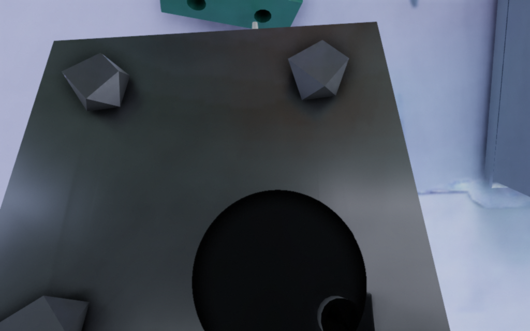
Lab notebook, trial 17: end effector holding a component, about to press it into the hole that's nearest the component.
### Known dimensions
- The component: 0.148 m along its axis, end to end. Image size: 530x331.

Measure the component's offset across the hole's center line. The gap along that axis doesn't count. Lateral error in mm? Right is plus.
-3.0 mm
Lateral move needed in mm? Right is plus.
3.0 mm
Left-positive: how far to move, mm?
-3.0 mm
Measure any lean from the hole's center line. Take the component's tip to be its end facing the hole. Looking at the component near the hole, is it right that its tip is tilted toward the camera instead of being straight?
Yes
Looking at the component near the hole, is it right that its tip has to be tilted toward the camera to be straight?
No
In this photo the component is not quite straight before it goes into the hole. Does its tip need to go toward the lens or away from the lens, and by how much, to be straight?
Away from the lens, 13°
